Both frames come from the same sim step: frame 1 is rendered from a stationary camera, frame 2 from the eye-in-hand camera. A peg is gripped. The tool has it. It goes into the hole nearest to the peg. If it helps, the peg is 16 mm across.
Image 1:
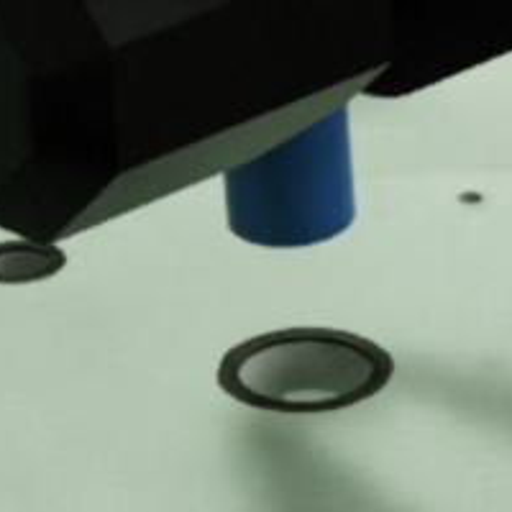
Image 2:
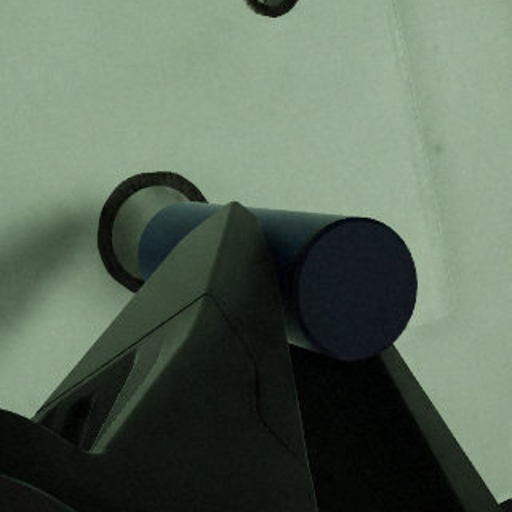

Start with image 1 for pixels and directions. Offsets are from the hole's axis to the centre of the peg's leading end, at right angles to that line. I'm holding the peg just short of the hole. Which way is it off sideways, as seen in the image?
Left.
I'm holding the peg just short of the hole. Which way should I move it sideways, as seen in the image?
Right.
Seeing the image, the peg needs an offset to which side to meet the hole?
The right
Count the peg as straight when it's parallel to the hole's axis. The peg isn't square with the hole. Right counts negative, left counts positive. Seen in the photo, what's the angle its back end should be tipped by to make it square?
-2°
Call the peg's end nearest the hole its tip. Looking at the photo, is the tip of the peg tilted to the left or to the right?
To the right.
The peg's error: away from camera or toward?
Toward the camera.
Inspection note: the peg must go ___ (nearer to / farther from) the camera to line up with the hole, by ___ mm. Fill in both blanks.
Farther from, 4.3 mm
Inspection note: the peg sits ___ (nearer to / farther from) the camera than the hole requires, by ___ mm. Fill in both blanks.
Nearer to, 4.3 mm
